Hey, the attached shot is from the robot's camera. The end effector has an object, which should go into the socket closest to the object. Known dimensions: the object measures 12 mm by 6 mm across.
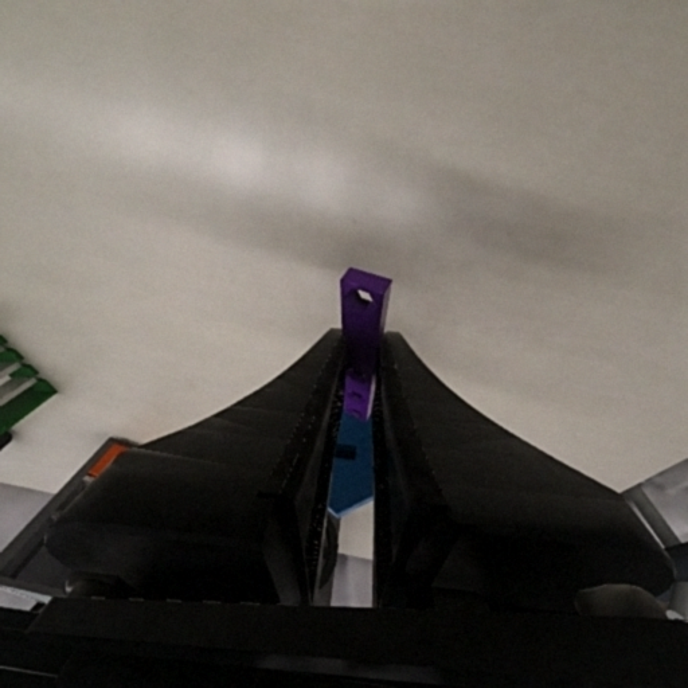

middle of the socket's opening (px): (343, 451)
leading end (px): (357, 412)
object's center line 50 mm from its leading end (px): (361, 357)
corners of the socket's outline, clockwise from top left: (332, 443), (356, 445), (355, 460), (330, 457)
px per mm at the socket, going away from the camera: 1.8
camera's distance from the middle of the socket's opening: 16.6 cm
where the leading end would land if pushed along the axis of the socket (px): (357, 435)
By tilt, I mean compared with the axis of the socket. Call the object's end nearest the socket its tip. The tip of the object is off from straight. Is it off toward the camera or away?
away
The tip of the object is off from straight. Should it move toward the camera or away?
toward
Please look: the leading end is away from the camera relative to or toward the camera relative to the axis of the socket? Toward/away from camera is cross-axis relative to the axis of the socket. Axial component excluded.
away
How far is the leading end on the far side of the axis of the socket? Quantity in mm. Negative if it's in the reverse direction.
8.9
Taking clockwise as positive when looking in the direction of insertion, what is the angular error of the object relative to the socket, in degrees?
20°
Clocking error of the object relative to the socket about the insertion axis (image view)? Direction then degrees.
CW 20 deg
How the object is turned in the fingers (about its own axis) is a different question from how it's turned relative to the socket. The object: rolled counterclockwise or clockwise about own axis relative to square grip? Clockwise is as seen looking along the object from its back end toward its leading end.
clockwise
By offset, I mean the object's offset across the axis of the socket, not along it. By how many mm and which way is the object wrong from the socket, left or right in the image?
8.6 mm right
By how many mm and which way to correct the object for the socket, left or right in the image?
8.6 mm left
